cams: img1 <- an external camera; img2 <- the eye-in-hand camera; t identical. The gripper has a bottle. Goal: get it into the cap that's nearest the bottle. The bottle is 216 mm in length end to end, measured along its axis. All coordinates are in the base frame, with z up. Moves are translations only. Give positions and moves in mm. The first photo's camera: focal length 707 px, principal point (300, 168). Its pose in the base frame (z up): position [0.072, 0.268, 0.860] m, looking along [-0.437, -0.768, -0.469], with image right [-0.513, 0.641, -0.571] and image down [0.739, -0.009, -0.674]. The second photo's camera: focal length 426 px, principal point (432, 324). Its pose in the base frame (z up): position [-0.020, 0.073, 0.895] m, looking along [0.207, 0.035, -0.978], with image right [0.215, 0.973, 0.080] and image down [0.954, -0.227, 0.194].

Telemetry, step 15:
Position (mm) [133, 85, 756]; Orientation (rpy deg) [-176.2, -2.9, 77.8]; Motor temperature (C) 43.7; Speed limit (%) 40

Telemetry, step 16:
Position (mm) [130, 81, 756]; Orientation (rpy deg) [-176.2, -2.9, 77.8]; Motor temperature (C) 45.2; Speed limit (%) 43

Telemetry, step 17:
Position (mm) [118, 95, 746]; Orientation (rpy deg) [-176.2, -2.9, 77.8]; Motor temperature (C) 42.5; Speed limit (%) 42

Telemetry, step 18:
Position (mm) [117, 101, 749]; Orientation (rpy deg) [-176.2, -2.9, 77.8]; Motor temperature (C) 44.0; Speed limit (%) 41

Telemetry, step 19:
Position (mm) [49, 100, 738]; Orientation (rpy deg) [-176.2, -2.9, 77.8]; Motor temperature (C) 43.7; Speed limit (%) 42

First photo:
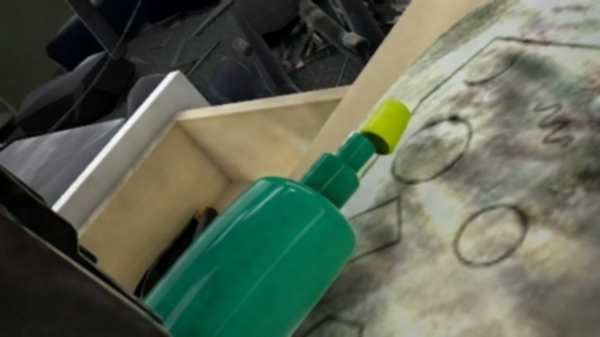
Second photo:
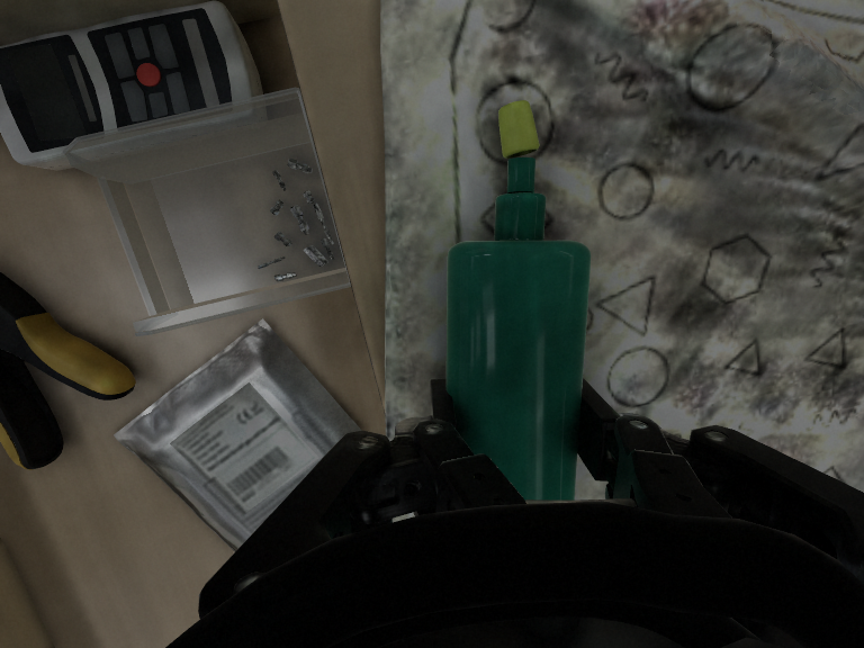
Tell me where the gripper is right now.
[49, 100, 738]
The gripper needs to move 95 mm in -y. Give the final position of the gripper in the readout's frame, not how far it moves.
[49, 5, 738]
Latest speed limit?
42%
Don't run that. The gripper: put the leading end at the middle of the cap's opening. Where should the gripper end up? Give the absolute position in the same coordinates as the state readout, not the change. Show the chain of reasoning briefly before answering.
Now at [49, 100, 738]
Move by [-2, 1, -3]
x: 49 - 2 = 47
y: 100 + 1 = 101
z: 738 - 3 = 735
Answer: [47, 101, 735]
